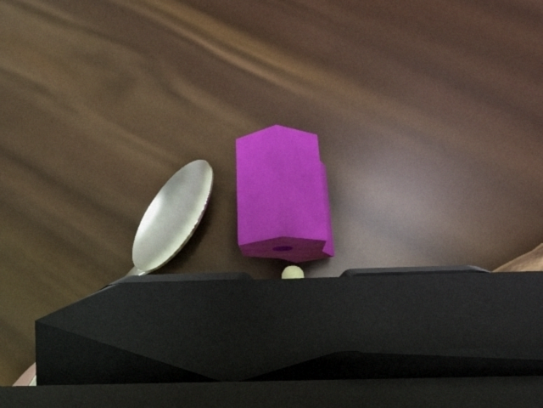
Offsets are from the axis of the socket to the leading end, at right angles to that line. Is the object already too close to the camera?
Yes
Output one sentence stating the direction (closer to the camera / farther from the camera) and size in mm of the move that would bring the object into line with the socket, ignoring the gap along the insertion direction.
Move it 8.7 mm farther from the camera.
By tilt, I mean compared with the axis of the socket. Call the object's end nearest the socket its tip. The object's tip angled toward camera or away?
away
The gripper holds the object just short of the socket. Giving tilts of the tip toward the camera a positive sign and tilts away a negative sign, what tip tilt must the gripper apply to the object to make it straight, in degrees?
+21.0°
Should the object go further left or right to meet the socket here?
left
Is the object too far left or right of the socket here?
right
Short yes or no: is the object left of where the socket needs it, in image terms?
No
